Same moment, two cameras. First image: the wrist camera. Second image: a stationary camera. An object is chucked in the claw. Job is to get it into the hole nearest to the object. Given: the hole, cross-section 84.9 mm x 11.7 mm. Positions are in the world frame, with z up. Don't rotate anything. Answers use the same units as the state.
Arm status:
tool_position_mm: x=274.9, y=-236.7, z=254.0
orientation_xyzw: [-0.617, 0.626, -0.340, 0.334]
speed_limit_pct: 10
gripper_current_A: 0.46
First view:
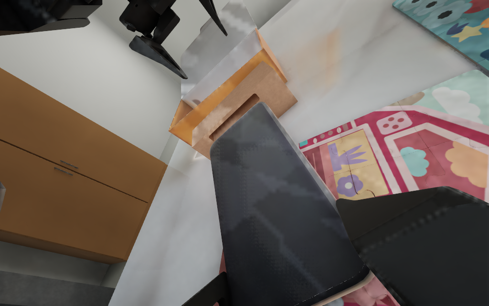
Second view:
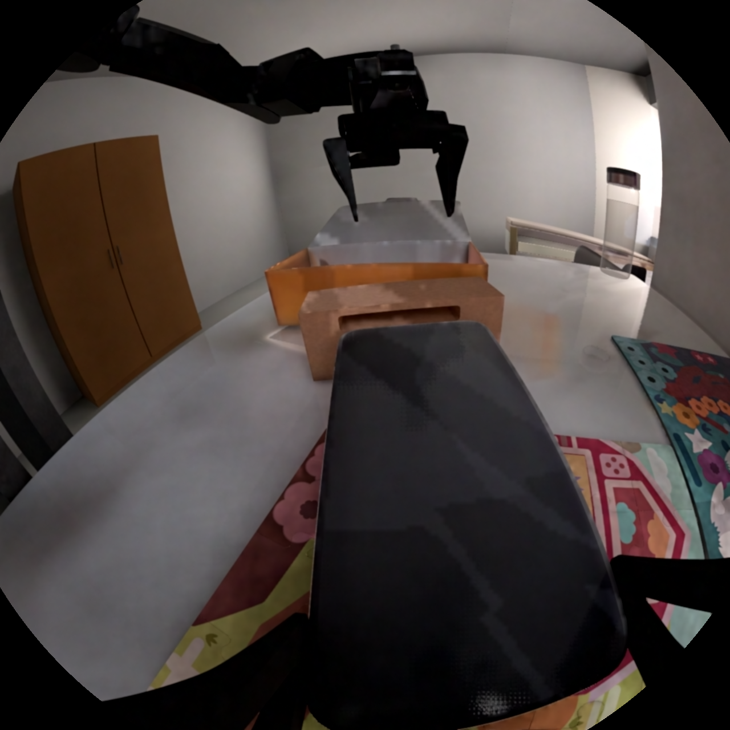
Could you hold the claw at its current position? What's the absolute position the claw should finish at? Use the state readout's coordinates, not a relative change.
x=274.9, y=-236.7, z=254.0
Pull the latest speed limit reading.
10%
